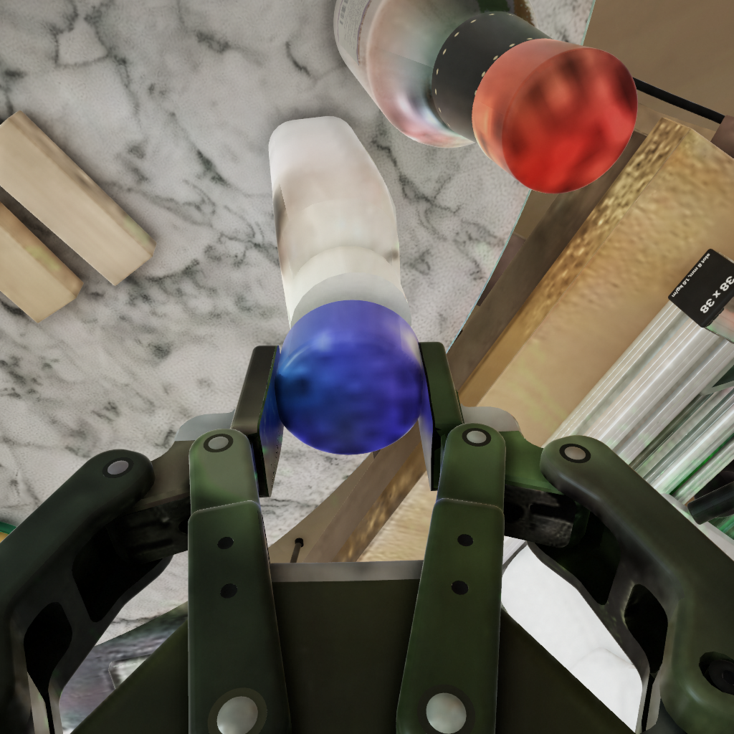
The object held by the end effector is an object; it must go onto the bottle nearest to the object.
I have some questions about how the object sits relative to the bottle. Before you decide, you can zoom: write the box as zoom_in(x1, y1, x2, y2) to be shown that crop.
zoom_in(240, 260, 460, 480)
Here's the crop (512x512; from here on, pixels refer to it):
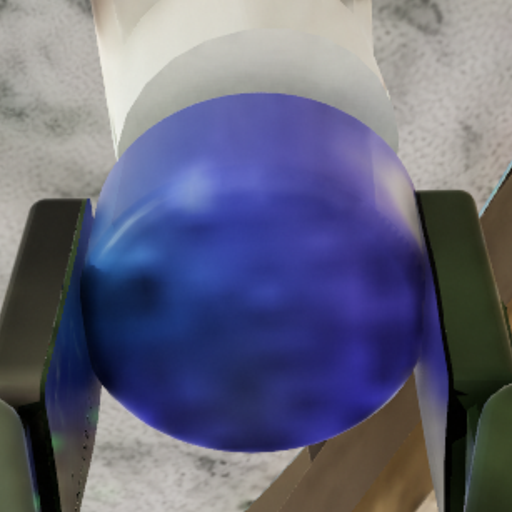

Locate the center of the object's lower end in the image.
(257, 237)

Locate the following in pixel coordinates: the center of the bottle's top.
(258, 160)

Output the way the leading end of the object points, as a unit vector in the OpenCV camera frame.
[-0.02, -0.59, 0.81]

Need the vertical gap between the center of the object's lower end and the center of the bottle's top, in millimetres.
12 mm

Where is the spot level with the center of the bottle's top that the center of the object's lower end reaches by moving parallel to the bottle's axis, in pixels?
(245, 181)

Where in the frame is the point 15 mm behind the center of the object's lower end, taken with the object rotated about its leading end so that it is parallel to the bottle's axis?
(275, 314)

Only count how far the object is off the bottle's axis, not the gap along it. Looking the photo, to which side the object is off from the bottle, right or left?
Left

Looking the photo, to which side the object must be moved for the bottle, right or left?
Right

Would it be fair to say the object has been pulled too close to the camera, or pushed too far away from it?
pushed

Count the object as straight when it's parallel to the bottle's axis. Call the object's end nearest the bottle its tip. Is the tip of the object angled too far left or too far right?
Too far right

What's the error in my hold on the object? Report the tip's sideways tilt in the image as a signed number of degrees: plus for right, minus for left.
8°

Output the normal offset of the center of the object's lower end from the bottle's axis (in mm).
3 mm
